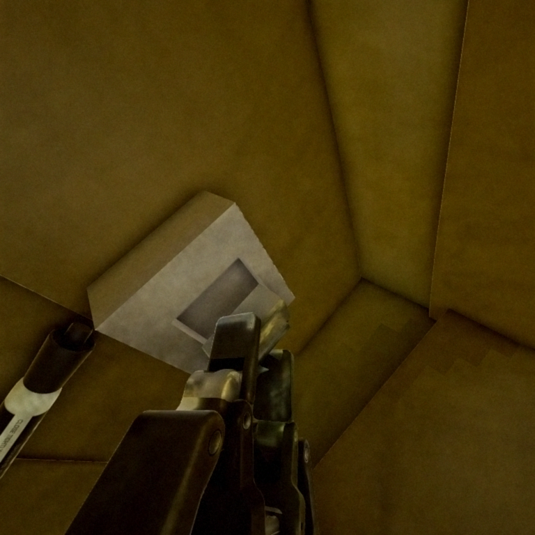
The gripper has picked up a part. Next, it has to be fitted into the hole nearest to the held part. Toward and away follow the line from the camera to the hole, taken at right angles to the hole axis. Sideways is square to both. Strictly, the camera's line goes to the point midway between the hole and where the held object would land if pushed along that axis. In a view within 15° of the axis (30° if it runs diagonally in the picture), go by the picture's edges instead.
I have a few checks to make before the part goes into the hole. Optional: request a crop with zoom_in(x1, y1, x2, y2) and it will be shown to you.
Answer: zoom_in(80, 230, 330, 480)
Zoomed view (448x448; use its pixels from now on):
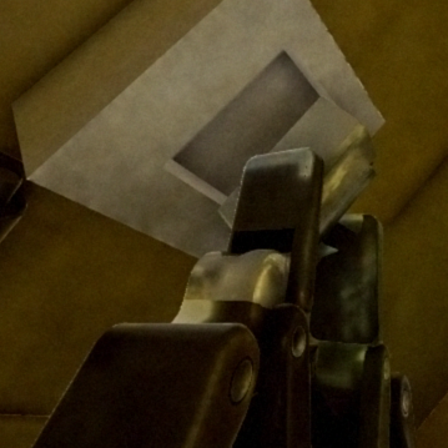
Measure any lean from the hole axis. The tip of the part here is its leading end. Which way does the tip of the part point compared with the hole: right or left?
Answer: Left
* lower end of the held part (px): (302, 179)
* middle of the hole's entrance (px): (271, 142)
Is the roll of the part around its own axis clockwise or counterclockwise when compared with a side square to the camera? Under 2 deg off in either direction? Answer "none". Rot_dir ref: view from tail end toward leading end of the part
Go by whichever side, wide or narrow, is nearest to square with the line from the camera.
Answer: none
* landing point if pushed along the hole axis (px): (298, 175)
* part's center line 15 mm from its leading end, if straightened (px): (331, 208)
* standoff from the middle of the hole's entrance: 2.3 mm
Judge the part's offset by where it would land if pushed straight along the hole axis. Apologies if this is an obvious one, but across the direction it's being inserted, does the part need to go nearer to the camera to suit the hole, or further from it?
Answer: nearer
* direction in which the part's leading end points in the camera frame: [-0.64, -0.38, 0.67]
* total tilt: 2 deg
